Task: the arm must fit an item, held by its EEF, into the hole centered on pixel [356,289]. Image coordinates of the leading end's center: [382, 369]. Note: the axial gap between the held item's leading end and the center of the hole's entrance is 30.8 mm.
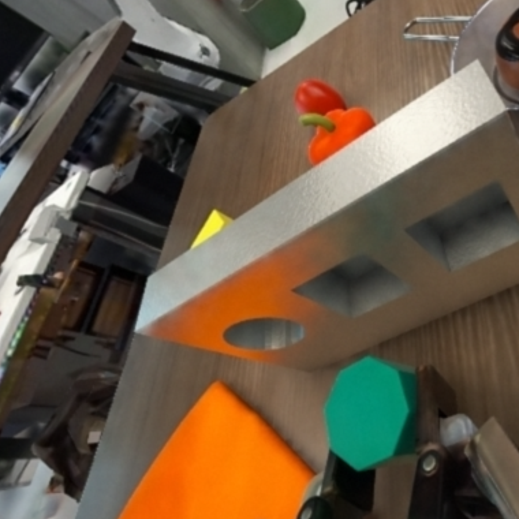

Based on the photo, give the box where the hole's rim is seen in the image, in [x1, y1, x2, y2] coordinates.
[289, 251, 415, 318]
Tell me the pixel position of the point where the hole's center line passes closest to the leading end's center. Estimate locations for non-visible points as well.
[364, 356]
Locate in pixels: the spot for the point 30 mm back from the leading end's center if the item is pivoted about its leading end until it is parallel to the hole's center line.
[393, 443]
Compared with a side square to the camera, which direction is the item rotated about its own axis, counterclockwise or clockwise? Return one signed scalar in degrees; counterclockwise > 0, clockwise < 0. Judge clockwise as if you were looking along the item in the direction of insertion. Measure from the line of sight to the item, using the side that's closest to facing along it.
+31.4
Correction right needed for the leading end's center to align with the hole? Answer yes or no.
no
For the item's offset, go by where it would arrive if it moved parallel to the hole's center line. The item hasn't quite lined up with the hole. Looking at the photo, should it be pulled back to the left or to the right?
It should be pulled back to the left.
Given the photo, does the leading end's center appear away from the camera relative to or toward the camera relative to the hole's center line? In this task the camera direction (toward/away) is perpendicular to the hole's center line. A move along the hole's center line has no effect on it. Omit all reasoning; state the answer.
away
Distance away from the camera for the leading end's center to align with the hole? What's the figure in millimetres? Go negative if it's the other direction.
-19.7
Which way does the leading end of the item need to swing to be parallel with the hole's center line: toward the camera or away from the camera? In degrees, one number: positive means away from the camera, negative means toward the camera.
-1.0
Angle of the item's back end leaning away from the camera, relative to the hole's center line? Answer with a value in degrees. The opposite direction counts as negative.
-1.0
